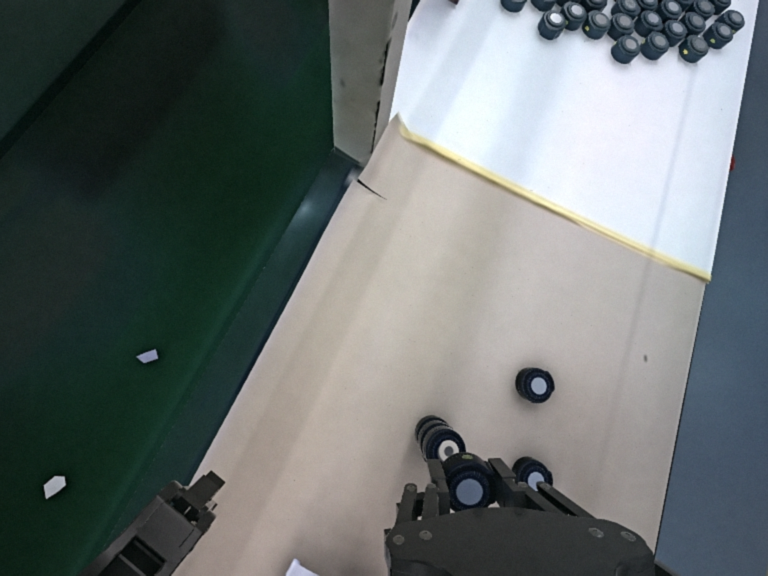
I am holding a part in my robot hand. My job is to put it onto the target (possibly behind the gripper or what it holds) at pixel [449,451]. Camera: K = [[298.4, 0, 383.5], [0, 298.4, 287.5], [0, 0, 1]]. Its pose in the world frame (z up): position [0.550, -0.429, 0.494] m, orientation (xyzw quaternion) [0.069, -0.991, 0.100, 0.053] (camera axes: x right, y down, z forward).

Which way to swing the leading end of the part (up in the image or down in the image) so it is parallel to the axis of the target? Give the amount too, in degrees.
13° down

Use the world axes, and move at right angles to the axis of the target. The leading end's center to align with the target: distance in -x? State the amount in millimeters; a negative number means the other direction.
3.0

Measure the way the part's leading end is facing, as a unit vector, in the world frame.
[-0.10, -0.23, -0.97]

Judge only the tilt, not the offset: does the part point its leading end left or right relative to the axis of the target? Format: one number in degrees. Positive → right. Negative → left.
7

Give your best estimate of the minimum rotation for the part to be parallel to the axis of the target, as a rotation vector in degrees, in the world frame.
[13, -6, 0]

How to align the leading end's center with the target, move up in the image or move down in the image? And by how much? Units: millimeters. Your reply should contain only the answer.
1.4 mm up

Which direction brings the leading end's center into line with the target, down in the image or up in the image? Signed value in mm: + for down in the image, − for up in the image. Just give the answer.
-1.4
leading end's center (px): (465, 476)
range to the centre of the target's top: 23.9 cm
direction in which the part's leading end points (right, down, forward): [0.01, -0.03, 1.00]
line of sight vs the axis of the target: 25°
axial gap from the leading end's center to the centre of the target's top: 36.8 mm
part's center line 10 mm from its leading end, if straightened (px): (472, 484)
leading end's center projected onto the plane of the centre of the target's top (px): (444, 454)
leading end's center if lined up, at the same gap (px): (470, 473)
